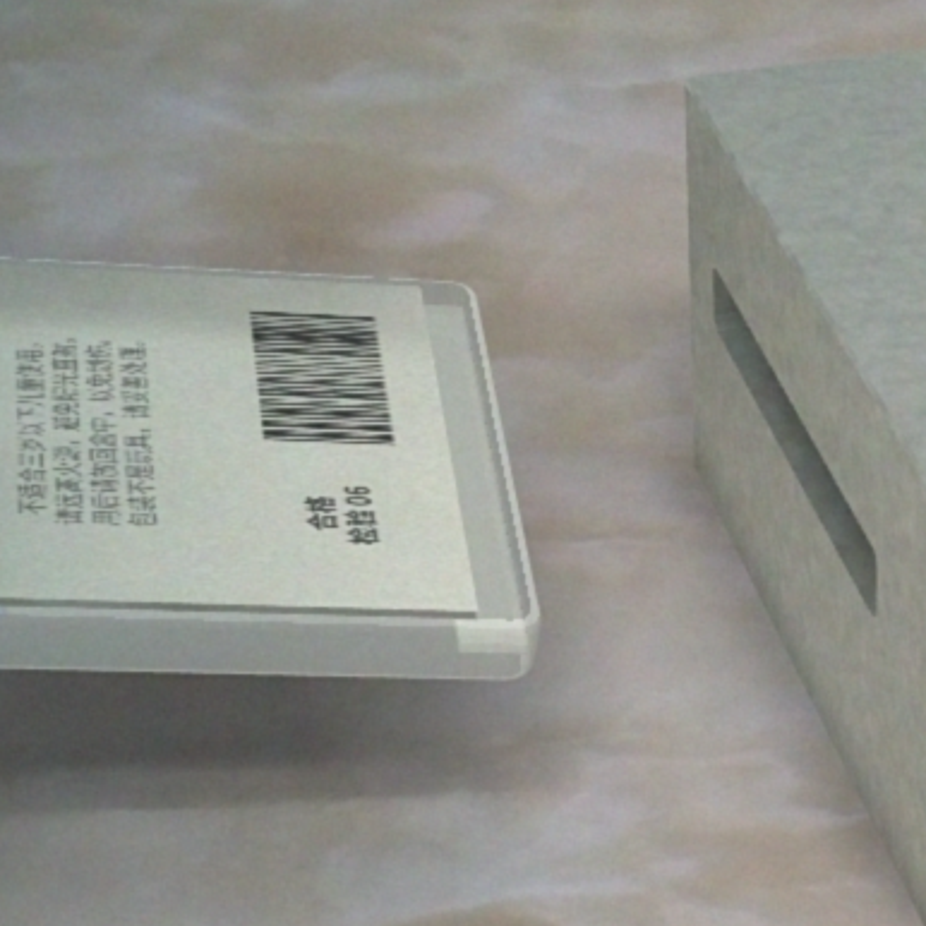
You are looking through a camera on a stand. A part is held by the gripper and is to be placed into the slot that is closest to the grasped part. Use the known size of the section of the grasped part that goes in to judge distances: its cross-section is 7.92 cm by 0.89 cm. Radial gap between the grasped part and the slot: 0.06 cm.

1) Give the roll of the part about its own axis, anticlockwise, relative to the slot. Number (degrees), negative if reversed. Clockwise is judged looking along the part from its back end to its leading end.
-5

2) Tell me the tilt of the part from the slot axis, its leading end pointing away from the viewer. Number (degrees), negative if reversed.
+1

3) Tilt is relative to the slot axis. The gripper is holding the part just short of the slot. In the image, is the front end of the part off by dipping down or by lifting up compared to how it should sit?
down

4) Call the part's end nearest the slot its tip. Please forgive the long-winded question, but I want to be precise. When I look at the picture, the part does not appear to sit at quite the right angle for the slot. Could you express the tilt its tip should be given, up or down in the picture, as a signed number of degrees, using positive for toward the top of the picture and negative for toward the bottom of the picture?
+10°

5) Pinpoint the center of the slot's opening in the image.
(789, 431)

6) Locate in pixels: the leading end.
(507, 470)

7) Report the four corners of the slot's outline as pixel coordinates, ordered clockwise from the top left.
(712, 262), (876, 555), (876, 624), (714, 325)

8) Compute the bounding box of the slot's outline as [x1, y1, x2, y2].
[712, 262, 876, 624]

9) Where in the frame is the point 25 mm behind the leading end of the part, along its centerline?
(312, 462)

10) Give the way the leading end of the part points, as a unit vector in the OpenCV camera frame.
[0.96, 0.03, 0.26]

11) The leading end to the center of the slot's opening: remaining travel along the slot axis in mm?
38 mm

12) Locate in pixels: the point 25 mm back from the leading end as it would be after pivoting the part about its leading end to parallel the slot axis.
(313, 498)

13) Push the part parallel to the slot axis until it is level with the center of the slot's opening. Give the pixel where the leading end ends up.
(789, 429)

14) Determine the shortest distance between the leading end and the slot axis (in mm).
0

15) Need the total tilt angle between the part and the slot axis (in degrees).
10
